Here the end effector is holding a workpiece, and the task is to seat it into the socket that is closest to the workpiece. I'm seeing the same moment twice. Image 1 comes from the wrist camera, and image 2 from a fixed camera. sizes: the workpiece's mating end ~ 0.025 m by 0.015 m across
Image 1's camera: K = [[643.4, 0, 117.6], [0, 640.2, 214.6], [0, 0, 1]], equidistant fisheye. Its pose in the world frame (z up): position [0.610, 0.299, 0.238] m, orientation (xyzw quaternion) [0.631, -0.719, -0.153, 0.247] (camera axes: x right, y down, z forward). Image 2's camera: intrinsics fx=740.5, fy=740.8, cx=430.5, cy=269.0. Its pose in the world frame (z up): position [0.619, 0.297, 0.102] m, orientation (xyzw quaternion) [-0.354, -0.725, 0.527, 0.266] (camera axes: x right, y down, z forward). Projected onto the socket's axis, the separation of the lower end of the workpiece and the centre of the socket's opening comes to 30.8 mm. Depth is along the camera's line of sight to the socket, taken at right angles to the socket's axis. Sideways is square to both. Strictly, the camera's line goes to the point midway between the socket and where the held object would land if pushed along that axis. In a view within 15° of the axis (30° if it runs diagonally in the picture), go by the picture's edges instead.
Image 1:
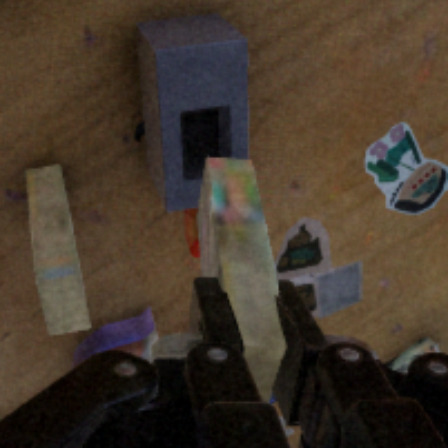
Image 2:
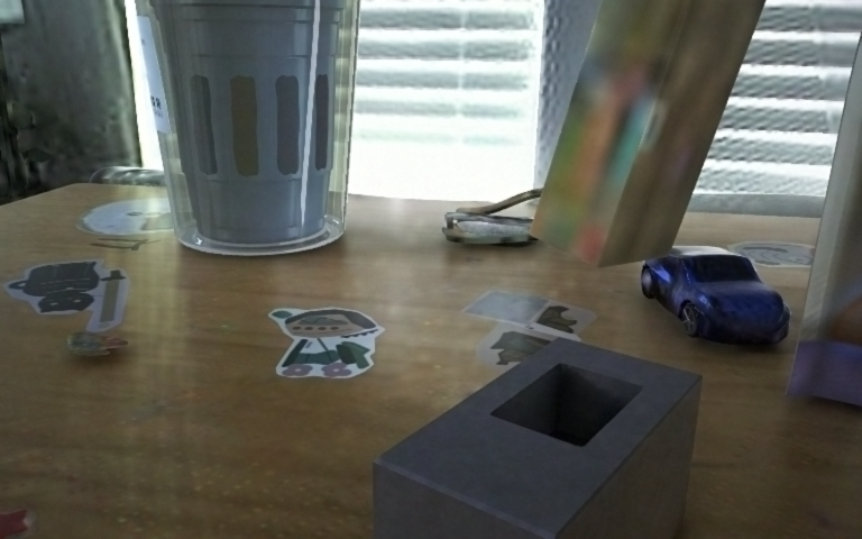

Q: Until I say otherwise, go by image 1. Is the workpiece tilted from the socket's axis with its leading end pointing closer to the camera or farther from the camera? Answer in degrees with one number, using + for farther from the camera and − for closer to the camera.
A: 0
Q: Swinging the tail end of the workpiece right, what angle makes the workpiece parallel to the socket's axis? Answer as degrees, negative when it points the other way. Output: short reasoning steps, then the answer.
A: Leading end at (223, 188)
50 mm back along its center line: (240, 301)
If it were straight, that would be at (278, 282)
The difference has a component of 42.3 px left
At about 3.74 px/mm, that's 42.3 / 3.74 = 11.3 mm
Its tail end leans asin(11.3 / 50) = 13° that way, so its leading end points right
So: 13
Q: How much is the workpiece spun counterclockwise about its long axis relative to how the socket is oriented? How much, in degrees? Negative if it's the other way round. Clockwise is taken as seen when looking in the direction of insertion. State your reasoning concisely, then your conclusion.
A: Across its leading end, its midline runs from (200, 187) to (245, 189)
Matched to the socket, that would run from (200, 189) to (246, 187)
So it's rolled about 8° clockwise
So: -8
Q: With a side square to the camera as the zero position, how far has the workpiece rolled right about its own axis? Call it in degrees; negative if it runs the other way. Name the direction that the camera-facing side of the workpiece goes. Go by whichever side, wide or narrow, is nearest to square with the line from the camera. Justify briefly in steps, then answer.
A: Across its leading end, its midline runs from (200, 187) to (245, 189)
Square to the camera, that would run from (200, 192) to (246, 185)
So it's rolled about 15° right
So: 15
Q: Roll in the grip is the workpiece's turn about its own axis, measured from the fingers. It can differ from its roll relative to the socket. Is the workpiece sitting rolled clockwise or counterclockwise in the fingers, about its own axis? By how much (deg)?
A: 0°
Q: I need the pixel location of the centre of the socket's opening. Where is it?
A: (206, 143)
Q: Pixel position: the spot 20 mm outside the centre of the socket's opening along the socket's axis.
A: (223, 169)
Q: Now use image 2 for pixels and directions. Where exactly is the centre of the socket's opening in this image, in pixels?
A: (570, 400)
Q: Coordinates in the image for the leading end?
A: (600, 246)
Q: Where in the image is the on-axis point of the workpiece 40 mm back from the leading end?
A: (678, 14)
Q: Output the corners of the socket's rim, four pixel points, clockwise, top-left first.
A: (488, 414), (560, 362), (645, 387), (582, 447)
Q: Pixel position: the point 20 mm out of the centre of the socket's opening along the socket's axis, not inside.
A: (577, 301)
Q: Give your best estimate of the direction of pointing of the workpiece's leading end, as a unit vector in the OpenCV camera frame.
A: [-0.24, 0.91, 0.33]
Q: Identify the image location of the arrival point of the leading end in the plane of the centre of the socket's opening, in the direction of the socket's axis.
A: (587, 403)
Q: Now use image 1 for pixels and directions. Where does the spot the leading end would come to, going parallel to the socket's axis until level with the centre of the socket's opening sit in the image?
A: (198, 146)
